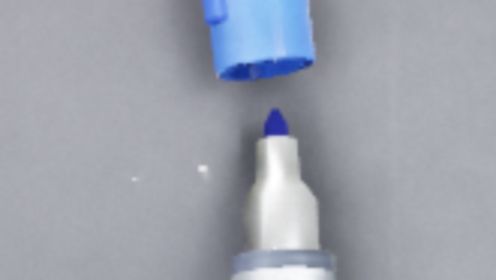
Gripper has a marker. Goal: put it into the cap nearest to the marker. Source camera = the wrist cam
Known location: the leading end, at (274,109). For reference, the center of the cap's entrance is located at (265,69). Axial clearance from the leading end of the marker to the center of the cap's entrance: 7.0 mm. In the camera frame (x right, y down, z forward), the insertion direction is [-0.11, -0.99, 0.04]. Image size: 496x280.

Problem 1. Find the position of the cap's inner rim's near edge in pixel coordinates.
(264,62)
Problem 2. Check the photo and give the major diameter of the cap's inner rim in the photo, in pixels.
75 px
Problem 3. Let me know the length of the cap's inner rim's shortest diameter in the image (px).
14 px
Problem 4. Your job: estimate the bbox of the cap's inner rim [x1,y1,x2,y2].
[228, 60, 302, 78]
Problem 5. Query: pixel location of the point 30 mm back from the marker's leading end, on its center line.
(282,272)
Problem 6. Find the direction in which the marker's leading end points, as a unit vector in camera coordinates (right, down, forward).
[-0.01, -0.98, 0.21]
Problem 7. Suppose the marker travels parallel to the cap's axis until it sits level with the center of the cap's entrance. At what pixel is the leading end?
(270,71)
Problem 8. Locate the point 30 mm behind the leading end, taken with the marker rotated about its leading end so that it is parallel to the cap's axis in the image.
(295,274)
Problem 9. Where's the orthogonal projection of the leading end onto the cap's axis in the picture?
(270,108)
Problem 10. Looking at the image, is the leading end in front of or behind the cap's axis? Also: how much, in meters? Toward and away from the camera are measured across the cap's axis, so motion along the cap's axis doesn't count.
Unclear from this view: probably between 0.0030 m in front and 0.0090 m behind. I'd look again from closer, or from another side.
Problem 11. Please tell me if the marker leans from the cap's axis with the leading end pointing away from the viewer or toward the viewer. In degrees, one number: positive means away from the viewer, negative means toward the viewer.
11
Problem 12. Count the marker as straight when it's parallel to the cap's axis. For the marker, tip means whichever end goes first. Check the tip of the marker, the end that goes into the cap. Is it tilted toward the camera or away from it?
Away from it
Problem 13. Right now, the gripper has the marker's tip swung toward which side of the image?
Right
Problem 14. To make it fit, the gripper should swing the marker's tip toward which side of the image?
Left
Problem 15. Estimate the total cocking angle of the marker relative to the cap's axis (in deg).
12 deg
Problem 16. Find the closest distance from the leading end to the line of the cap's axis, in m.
0.0023 m
